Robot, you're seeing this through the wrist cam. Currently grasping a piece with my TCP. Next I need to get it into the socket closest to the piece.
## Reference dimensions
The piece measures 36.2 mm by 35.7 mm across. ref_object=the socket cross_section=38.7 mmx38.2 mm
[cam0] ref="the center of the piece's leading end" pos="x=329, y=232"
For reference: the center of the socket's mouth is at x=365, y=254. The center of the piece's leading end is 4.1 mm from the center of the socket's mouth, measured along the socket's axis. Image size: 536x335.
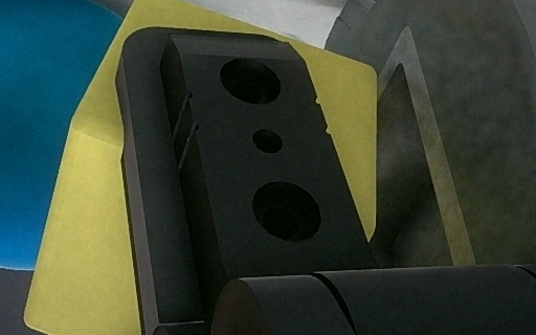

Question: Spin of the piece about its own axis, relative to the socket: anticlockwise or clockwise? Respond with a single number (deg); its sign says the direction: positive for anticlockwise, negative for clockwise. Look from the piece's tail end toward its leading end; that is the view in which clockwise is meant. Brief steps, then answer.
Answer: Across its leading end, its midline runs from x=286, y=314 to x=380, y=135
Matched to the socket, that would run from x=287, y=305 to x=379, y=144
So it's rolled about 6° anticlockwise
So: 6

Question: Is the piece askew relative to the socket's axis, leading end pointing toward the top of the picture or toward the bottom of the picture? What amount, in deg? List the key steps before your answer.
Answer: Leading end at x=329, y=232
30 mm back along its center line: x=123, y=163
If it were straight, that would be at x=114, y=194
The difference has a component of 33.2 px toward the top of the picture
At about 7.57 px/mm, that's 33.2 / 7.57 = 4.4 mm
Its tail end leans asin(4.4 / 30) = 8° that way, so its leading end points toward the bottom of the picture
So: 8 deg down

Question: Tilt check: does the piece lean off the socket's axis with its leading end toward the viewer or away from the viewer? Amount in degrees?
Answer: 7 deg toward

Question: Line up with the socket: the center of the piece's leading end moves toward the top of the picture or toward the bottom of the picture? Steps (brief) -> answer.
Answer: Leading end at x=329, y=232, socket at x=365, y=254
Gap along the axis ≈ 4.1 mm
Pushed straight in, it lands at x=356, y=237
Its miss has a component of 14.5 px toward the top of the picture
Scale that way ≈ 7.37 px/mm
Offset = 14.5 / 7.37 = 2.0 mm
So: down

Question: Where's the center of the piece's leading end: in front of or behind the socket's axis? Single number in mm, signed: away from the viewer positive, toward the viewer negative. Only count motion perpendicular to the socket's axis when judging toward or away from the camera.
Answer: 4.4

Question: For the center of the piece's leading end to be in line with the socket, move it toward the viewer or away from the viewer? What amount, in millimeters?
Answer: 4.4 mm toward

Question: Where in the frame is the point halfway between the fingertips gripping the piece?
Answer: x=176, y=189

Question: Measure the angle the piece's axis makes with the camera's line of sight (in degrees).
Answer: 78
